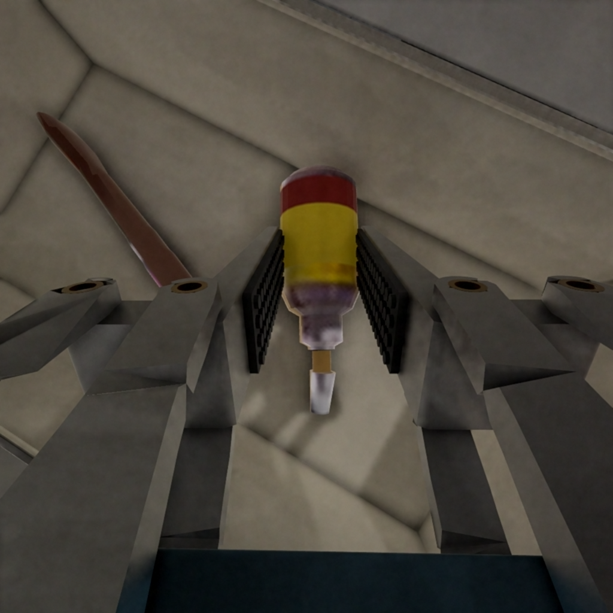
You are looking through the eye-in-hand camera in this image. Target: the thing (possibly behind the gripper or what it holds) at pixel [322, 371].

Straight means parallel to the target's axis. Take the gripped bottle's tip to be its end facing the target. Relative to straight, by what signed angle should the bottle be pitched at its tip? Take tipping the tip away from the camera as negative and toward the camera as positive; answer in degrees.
-4°
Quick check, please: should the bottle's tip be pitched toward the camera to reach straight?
No
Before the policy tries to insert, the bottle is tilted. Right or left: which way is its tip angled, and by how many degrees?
Right, 6 degrees
